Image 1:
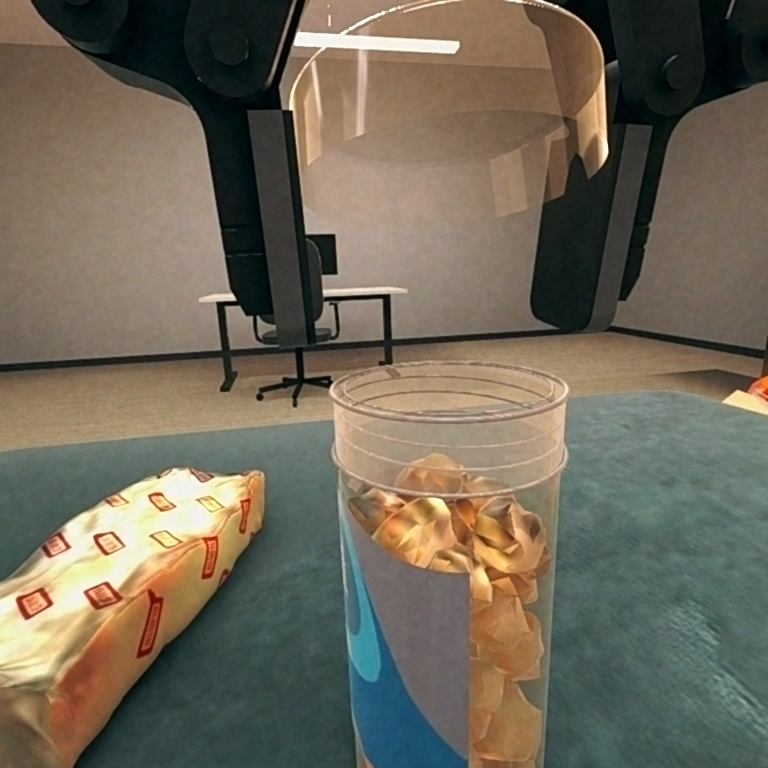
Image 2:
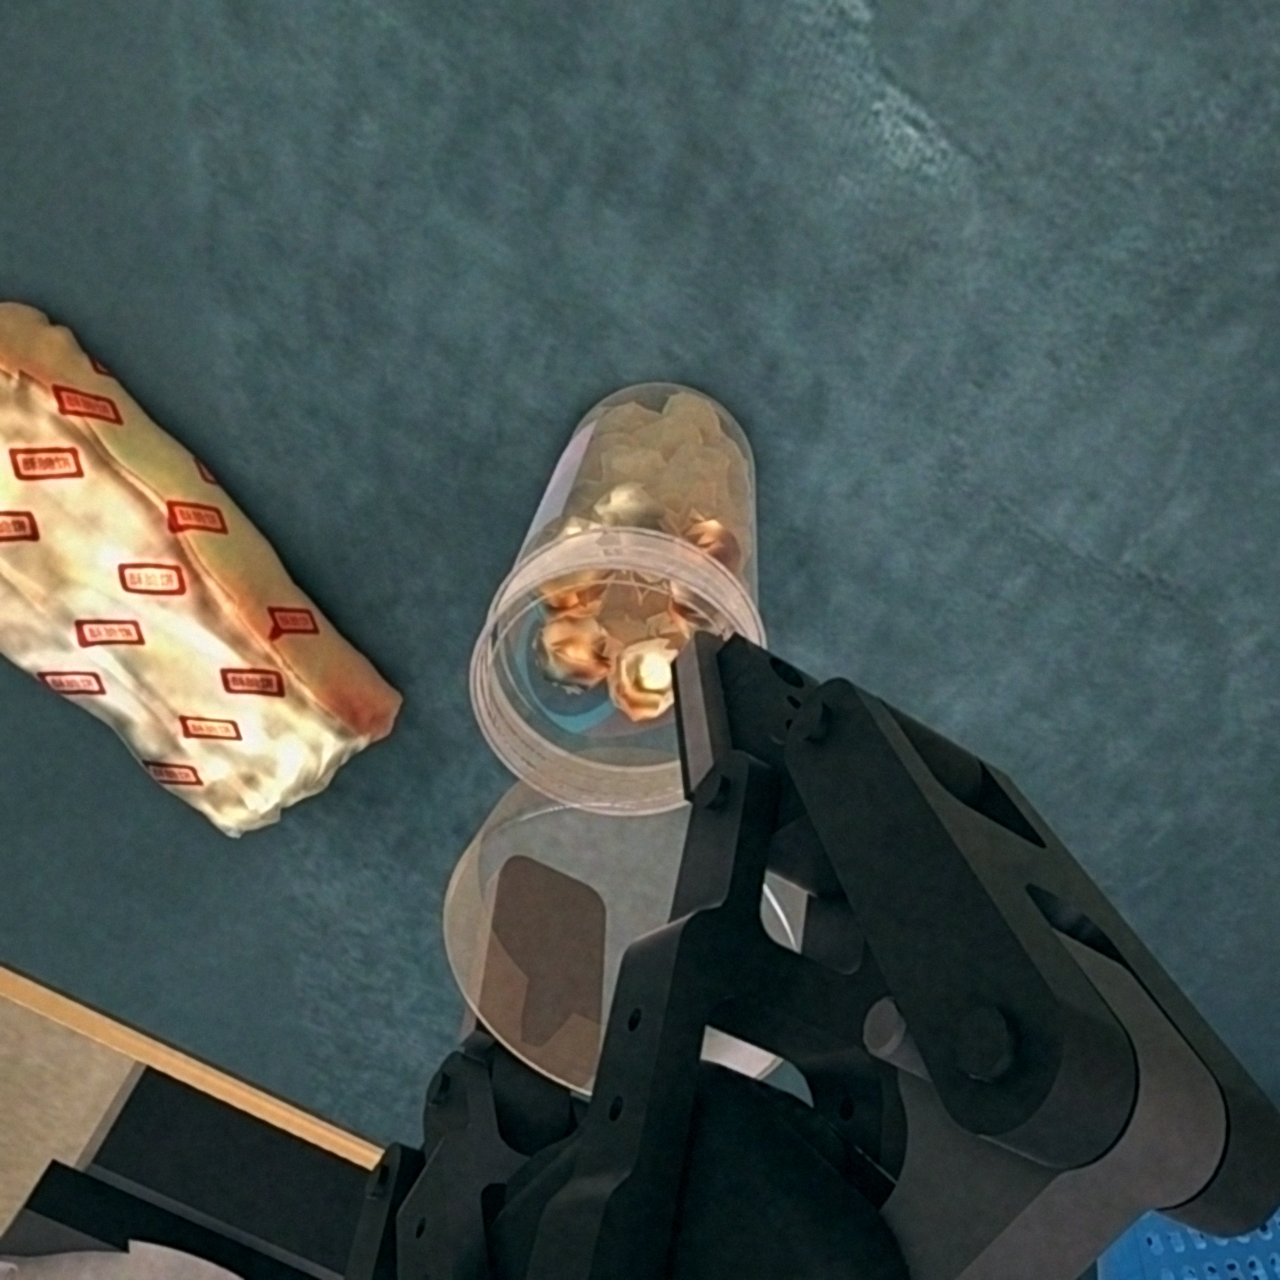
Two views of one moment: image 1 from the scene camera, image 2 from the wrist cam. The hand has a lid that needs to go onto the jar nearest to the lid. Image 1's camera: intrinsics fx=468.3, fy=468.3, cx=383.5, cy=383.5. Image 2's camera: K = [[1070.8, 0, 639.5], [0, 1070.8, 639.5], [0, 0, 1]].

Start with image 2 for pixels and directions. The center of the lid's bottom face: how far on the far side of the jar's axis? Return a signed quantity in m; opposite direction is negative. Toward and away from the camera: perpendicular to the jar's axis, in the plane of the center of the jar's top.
+0.0097

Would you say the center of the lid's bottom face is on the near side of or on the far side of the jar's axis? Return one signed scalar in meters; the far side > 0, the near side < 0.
+0.0097

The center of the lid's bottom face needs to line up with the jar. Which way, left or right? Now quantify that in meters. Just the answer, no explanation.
0.0097 m left

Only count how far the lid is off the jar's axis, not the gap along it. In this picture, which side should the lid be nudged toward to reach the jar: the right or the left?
It should be nudged toward the left.

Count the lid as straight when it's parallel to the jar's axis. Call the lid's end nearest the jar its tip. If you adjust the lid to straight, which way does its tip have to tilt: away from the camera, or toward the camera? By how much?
Toward the camera, 5 degrees

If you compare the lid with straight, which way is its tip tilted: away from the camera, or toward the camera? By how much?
Away from the camera, 5 degrees

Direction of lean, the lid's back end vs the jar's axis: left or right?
left

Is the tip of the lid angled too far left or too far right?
Too far right

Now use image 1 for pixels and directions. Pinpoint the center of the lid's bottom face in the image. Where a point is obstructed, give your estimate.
(445, 187)

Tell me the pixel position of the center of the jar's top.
(445, 382)

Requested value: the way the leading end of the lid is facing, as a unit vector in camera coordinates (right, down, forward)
[0.07, 1.00, 0.06]

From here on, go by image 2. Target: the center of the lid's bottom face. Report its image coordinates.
(643, 902)

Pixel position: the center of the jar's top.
(616, 698)

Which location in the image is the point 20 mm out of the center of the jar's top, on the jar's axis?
(603, 763)

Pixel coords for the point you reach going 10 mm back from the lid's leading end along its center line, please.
(627, 943)

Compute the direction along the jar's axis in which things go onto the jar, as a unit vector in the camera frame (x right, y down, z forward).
[0.08, -0.49, 0.87]

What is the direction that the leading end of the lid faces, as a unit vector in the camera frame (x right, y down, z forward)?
[0.23, -0.39, 0.89]

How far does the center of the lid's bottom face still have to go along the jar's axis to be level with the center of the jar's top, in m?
0.0407 m

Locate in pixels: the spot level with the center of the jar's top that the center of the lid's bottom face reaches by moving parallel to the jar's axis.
(661, 749)

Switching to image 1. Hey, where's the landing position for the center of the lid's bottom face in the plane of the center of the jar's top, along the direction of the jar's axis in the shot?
(445, 398)

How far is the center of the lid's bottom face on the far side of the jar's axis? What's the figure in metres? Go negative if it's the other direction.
-0.0137

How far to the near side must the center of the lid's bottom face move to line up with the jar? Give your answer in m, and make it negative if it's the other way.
-0.0137

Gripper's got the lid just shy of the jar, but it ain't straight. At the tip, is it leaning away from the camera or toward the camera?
Toward

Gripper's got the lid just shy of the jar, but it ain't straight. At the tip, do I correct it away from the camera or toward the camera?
Away
